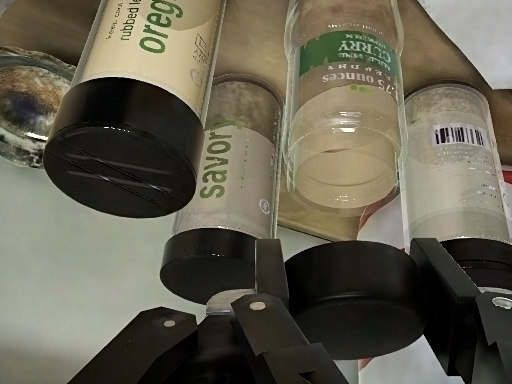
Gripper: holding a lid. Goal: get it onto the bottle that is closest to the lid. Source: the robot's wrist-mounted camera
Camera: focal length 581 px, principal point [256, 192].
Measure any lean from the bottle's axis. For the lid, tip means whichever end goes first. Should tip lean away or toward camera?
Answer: toward

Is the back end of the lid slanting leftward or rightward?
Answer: It slants rightward.

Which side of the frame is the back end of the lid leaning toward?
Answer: Right

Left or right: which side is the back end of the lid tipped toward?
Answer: Right
